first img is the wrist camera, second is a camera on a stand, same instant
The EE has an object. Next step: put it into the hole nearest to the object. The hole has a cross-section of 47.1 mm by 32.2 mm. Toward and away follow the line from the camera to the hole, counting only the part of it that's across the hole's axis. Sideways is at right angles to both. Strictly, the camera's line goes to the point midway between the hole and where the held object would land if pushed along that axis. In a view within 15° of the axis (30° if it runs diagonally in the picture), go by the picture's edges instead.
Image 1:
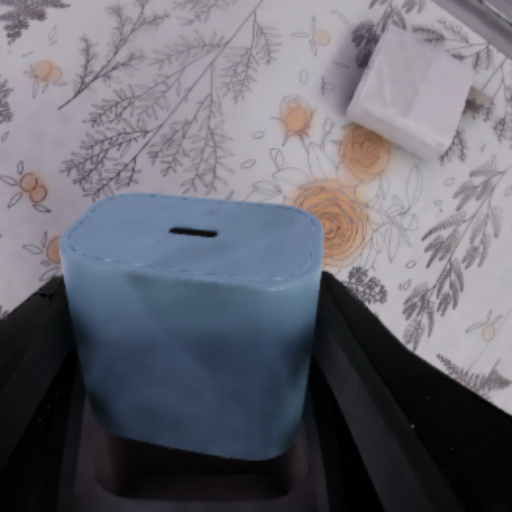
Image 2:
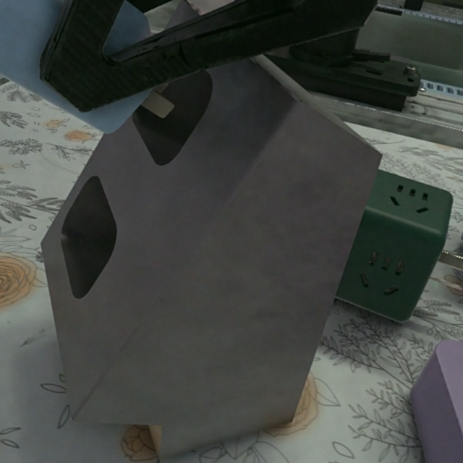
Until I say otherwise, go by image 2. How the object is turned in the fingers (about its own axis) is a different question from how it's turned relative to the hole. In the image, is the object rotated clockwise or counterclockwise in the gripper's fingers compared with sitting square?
clockwise

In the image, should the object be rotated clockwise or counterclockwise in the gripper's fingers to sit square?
counterclockwise

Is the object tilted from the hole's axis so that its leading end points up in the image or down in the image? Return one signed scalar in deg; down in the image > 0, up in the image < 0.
5

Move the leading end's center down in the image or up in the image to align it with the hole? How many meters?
0.0000 m

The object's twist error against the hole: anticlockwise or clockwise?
The twist error is clockwise.

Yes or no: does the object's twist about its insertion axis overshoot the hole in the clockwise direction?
Yes

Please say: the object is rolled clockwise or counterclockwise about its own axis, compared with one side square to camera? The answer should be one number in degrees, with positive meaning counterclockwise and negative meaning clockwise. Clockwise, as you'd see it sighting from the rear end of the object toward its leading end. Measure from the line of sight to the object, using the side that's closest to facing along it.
-23
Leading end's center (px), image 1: [200, 445]
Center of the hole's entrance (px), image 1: [199, 447]
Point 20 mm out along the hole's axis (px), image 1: [196, 385]
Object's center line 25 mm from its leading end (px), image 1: [197, 372]
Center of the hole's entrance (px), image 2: [168, 100]
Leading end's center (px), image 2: [166, 99]
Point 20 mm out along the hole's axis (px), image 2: [114, 72]
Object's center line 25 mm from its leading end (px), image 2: [101, 56]
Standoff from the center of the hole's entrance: 0.0006 m
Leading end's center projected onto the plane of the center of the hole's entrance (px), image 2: [167, 100]
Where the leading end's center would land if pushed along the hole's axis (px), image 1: [200, 447]
